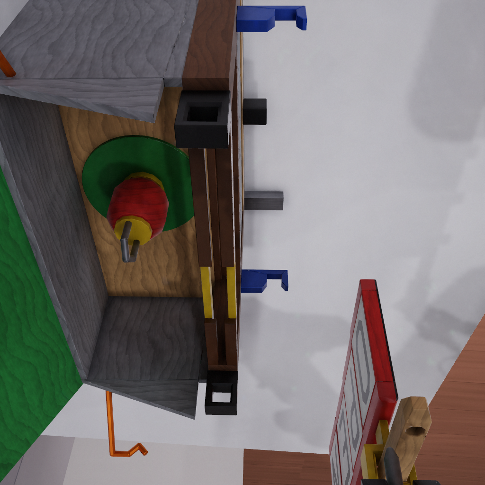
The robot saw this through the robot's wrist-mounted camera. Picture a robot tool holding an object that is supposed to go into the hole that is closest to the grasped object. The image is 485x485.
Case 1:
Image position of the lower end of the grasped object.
(389, 447)
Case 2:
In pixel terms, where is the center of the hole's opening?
(415, 431)
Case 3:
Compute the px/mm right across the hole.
3.0
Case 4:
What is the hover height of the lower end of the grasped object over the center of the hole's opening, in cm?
0.2 cm
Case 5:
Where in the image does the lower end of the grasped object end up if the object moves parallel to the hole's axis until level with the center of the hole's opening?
(388, 443)
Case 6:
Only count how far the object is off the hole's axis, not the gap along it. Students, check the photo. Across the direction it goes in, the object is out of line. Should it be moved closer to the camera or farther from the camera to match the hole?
Closer
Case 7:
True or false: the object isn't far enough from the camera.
False
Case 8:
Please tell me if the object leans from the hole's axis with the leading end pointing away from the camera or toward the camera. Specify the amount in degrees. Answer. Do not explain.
Toward, 4°
